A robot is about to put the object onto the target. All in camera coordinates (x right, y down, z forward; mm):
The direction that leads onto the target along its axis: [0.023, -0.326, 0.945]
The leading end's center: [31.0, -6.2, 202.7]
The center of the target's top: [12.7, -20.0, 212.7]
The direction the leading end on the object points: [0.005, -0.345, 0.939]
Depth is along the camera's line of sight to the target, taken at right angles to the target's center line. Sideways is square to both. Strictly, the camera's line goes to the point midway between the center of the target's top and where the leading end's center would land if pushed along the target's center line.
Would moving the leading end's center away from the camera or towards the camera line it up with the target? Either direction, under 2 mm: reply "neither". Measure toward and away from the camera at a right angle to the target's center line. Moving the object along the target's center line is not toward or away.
Towards

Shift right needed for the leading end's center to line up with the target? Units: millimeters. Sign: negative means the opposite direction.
-14.9

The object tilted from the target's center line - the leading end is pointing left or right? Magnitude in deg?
1° left

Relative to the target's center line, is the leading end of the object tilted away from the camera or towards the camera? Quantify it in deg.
1° towards
